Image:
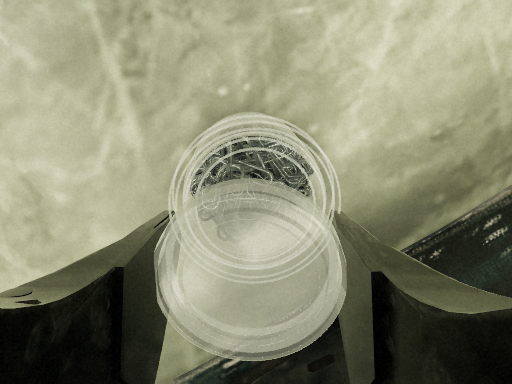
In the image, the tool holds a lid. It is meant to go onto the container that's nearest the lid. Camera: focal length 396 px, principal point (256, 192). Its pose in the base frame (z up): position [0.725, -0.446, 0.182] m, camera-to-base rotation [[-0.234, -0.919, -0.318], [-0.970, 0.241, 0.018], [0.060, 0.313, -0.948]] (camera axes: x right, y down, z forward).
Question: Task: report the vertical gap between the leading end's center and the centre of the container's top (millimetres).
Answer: 11.1

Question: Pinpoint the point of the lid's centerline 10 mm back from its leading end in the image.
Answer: (248, 280)

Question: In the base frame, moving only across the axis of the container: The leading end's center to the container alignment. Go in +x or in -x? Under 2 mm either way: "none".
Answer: +x

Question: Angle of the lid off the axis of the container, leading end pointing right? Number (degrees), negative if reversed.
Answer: +6

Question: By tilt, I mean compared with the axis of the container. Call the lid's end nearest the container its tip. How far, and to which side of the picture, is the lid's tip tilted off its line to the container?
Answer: 6° to the right

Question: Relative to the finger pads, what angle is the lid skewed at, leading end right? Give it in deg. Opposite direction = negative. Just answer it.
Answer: 0

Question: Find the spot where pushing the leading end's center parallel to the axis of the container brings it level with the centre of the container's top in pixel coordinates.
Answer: (249, 248)

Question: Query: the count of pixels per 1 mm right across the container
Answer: 2.9

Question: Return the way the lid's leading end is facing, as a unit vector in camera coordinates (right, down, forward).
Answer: [0.04, -0.34, 0.94]

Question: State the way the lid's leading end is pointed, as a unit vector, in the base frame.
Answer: [0.00, -0.10, -0.99]

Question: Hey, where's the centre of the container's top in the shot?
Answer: (255, 208)

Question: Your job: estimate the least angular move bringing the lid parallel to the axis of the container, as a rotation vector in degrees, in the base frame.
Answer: [6, 0, 0]

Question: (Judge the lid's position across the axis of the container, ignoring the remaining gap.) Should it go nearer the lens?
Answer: Yes

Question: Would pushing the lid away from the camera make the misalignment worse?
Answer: Yes

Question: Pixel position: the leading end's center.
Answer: (250, 263)

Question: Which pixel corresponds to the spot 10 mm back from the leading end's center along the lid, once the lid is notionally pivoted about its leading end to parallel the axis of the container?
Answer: (252, 279)

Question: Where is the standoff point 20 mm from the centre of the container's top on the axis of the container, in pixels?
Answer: (259, 231)

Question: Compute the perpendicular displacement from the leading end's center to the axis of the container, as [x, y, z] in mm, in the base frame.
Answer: [14.1, -5.8, 0.0]
